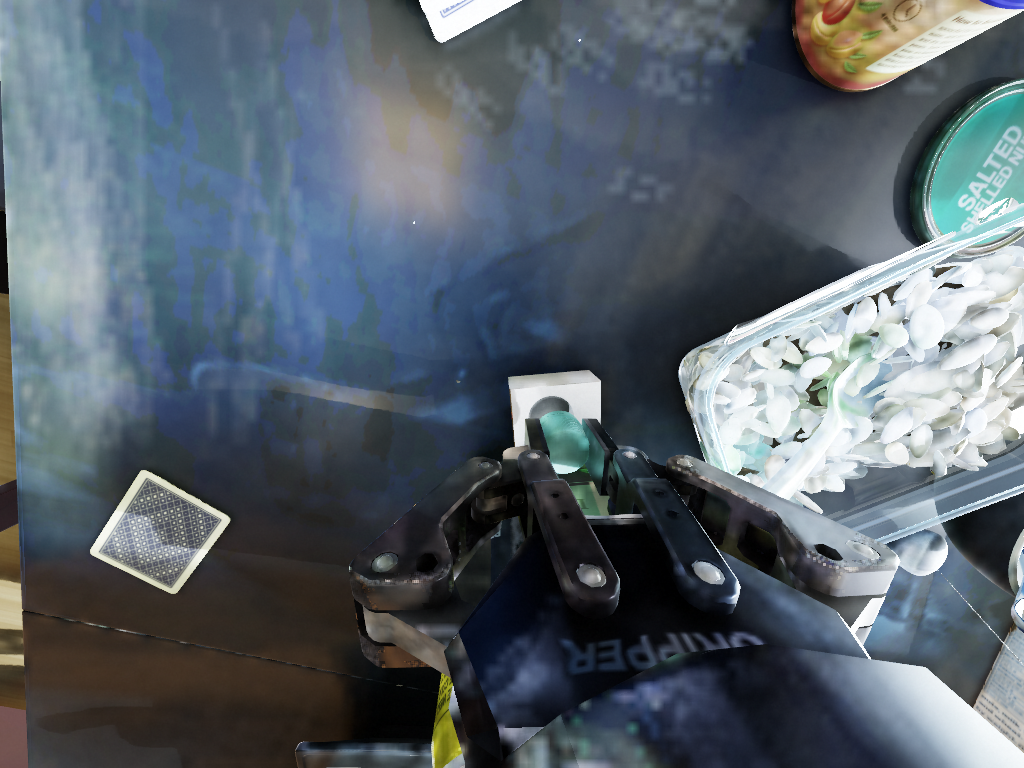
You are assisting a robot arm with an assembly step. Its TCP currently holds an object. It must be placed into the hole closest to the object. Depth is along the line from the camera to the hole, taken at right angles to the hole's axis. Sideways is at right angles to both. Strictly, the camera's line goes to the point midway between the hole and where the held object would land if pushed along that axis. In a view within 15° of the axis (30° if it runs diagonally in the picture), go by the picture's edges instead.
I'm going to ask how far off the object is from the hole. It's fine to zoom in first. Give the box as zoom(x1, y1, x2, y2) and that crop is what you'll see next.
zoom(500, 370, 600, 470)
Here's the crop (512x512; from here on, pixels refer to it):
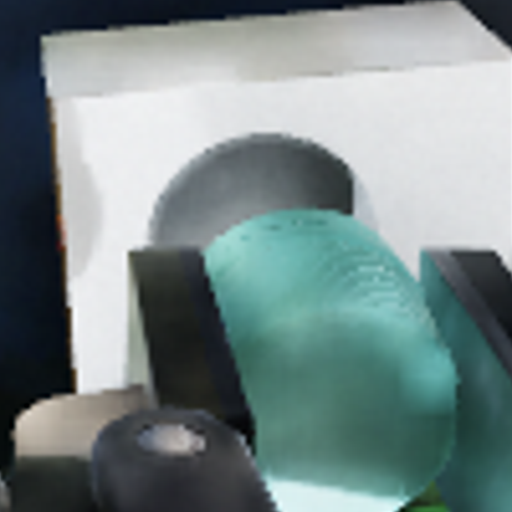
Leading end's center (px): (294, 313)
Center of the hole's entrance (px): (261, 243)
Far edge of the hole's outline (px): (302, 341)
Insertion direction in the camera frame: [-0.04, -0.29, 0.96]
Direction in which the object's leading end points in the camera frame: [-0.04, -0.37, 0.93]
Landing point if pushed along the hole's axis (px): (269, 253)

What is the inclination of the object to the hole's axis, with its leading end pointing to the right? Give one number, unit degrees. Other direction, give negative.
2

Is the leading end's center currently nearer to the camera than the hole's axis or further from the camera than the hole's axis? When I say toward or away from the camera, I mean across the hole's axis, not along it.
Further

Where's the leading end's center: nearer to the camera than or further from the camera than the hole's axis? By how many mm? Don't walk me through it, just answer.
1.6 mm further

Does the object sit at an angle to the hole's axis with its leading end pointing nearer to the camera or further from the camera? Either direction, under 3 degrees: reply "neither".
Nearer

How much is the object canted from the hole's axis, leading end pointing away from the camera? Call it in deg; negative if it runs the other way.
-5
